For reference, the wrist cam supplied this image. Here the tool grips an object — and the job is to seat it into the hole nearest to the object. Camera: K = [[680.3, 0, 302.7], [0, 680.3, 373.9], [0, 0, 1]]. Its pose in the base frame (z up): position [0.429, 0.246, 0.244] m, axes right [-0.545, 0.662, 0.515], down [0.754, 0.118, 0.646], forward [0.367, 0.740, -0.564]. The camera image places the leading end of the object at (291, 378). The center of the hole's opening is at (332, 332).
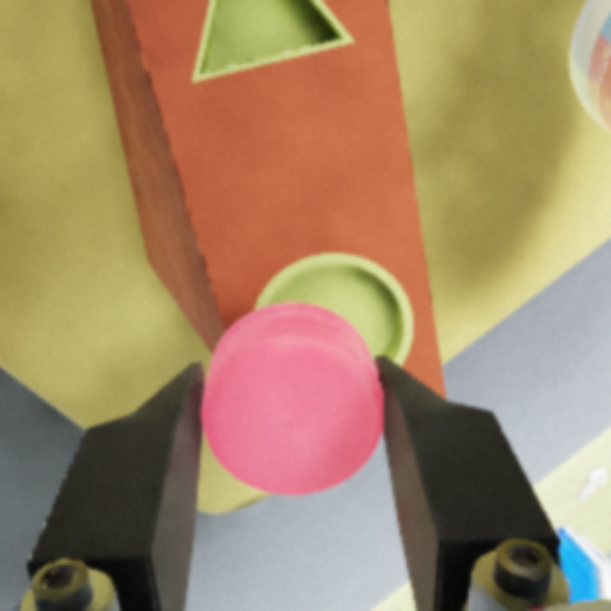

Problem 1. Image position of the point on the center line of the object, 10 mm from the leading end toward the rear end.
(293, 403)

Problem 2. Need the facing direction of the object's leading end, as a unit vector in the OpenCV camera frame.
[-0.04, -0.44, 0.90]

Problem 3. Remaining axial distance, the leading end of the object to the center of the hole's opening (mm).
36.9 mm

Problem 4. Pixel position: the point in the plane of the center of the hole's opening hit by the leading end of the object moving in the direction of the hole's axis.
(290, 309)

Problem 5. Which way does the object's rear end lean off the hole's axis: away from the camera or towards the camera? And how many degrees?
0°

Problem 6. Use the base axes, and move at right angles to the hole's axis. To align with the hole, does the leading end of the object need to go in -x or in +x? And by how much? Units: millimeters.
0.4 mm -x

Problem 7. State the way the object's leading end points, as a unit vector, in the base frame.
[0.02, 0.59, -0.81]

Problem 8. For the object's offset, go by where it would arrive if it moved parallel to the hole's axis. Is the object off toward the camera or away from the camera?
toward the camera

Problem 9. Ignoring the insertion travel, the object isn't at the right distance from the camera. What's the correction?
Move it farther from the camera.

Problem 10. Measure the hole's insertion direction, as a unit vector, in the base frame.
[0.00, 0.59, -0.81]
